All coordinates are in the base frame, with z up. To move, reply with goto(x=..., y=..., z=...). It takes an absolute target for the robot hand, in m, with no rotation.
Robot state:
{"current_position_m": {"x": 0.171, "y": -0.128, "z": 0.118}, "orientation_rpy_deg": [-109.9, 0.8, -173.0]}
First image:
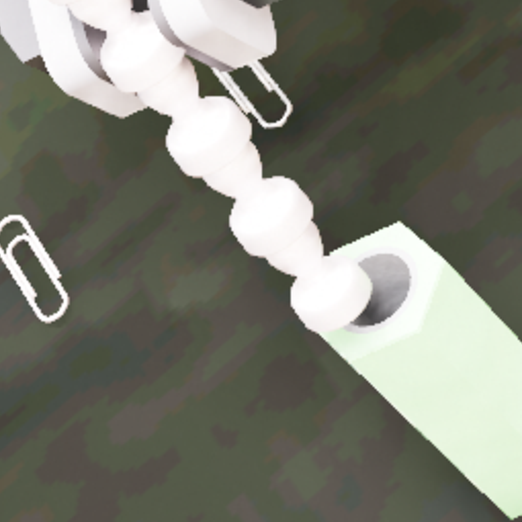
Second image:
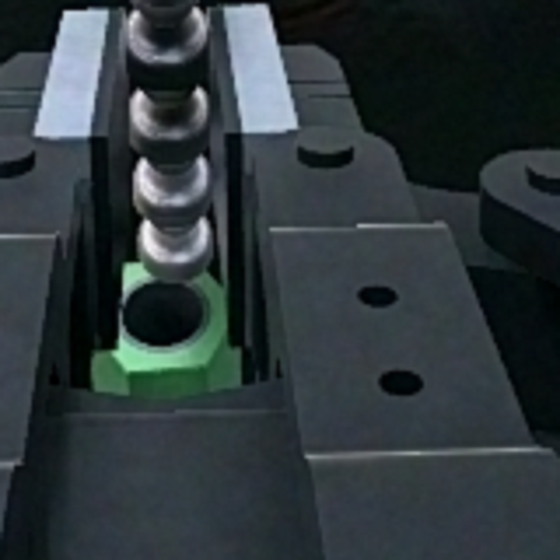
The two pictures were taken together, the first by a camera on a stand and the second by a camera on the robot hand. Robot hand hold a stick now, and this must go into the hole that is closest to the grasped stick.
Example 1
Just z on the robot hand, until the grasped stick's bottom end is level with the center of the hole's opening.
goto(x=0.171, y=-0.128, z=0.111)
